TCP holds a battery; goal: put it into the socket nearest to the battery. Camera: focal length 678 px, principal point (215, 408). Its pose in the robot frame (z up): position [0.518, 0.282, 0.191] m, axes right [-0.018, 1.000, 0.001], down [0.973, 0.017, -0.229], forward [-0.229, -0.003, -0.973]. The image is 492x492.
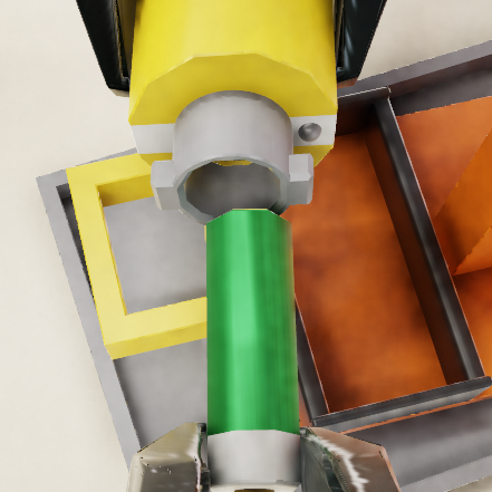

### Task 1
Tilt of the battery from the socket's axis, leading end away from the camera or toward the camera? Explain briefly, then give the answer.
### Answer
If it were straight, the battery would be seen about 57° from end-on
It's seen about 62° from end-on
Its rear end leans 62 - 57 = 5° away from the camera, so its leading end points toward the camera
So: Toward

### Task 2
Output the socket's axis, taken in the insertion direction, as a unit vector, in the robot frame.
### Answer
[-1.00, 0.00, -0.09]

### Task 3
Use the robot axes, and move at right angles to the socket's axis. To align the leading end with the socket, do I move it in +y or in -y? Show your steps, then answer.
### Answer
Move right ≈ -2.6 mm, along [0.00, 1.00, 0.03]
Move away from the camera ≈ -4.7 mm, along [0.09, 0.03, -1.00]
y: -2.6 × 1.0 + -4.7 × 0.03 = -2.7 mm
So: -y

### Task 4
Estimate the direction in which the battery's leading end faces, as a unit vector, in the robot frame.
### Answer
[-1.00, -0.03, 0.00]

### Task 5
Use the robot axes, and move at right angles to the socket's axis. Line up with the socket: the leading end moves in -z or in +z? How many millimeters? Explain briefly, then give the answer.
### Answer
Move right ≈ -2.6 mm, along [0.00, 1.00, 0.03]
Move away from the camera ≈ -4.7 mm, along [0.09, 0.03, -1.00]
z: -2.6 × 0.03 + -4.7 × -1.0 = 4.6 mm
So: +z, 4.6 mm

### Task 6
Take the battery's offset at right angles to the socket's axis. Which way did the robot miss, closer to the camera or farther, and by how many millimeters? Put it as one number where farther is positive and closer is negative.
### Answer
+4.7 mm

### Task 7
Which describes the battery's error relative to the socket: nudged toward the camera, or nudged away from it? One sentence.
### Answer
It's nudged away from the camera.

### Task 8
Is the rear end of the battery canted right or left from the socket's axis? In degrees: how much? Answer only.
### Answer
Right, 1°

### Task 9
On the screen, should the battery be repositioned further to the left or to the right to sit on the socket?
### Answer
It should be repositioned further to the left.

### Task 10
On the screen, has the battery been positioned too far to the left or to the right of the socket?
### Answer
It has been positioned too far to the right.

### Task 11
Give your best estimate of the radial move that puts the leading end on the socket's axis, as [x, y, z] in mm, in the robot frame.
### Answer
[-0.4, -2.8, 4.5]
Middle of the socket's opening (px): (232, 195)
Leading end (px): (247, 227)
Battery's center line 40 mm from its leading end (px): (253, 464)
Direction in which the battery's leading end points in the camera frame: [-0.01, -0.97, 0.23]
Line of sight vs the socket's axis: 54°
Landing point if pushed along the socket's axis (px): (248, 212)
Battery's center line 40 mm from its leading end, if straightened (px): (247, 460)
